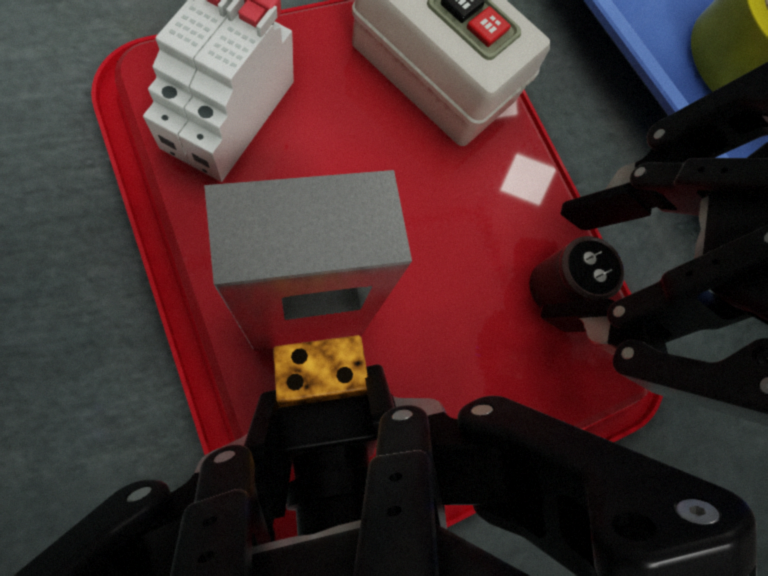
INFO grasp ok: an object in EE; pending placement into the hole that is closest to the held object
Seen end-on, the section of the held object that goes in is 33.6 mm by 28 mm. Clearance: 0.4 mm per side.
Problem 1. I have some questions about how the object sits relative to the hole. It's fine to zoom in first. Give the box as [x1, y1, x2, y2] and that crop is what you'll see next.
[140, 166, 550, 576]
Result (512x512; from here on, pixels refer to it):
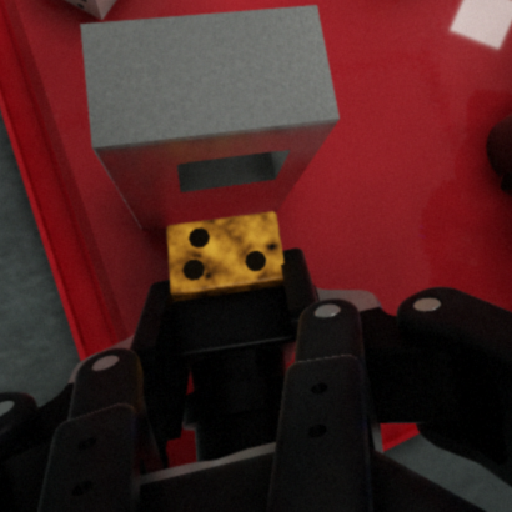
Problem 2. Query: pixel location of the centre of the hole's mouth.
x=231, y=172
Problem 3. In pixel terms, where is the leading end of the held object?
x=224, y=239
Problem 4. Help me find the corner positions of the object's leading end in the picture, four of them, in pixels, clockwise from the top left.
x=165, y=223, x=276, y=209, x=273, y=253, x=180, y=266
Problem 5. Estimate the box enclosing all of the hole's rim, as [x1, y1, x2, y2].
[176, 149, 291, 192]
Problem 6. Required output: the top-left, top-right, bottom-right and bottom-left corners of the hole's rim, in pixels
x=176, y=163, x=291, y=149, x=275, y=179, x=180, y=192
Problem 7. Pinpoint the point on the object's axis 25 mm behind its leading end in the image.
x=235, y=330
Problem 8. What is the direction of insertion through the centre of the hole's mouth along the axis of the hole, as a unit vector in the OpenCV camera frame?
[-0.17, -0.96, 0.24]
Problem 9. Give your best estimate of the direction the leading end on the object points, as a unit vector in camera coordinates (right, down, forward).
[-0.17, -0.87, 0.47]
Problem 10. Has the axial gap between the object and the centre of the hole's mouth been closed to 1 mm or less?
no
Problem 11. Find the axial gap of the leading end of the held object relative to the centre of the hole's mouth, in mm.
17.5
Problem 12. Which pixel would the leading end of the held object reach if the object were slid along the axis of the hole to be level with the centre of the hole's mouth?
x=215, y=178
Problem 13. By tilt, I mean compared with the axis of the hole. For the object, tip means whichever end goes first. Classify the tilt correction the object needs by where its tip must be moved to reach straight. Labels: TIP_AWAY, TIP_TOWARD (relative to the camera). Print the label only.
TIP_TOWARD
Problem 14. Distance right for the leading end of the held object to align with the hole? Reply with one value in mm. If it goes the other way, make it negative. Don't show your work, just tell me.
+4.5
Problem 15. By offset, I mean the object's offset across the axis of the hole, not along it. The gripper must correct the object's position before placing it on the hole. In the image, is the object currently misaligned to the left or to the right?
To the left
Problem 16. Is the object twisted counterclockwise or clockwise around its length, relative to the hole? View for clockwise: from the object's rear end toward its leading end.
counterclockwise
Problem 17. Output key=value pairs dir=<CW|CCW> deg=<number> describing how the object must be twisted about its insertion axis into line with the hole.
dir=CW deg=3
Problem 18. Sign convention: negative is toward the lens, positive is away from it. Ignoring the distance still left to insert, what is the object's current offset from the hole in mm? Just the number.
5.0
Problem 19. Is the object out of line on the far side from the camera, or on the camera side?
On the far side from the camera, 5.0 mm.
